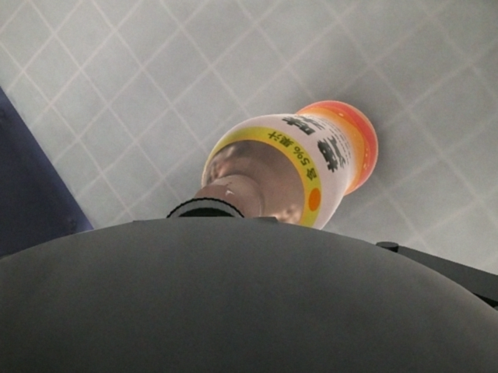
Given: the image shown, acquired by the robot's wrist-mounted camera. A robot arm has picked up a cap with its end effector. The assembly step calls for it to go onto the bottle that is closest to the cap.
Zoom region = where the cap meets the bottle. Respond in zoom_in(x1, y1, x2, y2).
zoom_in(100, 123, 350, 373)
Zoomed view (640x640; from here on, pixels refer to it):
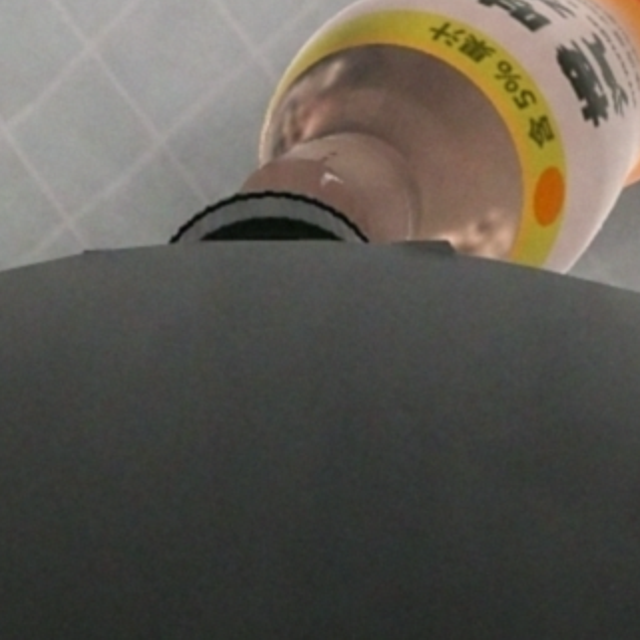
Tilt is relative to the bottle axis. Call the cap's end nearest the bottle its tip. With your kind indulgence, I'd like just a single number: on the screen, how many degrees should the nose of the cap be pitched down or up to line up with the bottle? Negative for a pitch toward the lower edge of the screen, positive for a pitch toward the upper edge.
+5°
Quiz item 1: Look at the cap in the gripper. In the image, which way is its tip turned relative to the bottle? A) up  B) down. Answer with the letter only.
B
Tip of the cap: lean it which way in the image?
Right
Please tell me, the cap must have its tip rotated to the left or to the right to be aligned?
To the right.
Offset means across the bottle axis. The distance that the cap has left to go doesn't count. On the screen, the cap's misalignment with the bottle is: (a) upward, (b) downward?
(a) upward
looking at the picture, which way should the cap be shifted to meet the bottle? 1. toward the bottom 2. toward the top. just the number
1
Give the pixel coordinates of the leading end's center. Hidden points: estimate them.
(269,307)
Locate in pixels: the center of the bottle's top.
(301,234)
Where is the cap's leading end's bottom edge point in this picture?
(271,423)
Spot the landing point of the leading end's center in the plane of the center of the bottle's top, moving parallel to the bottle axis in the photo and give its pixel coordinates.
(392,223)
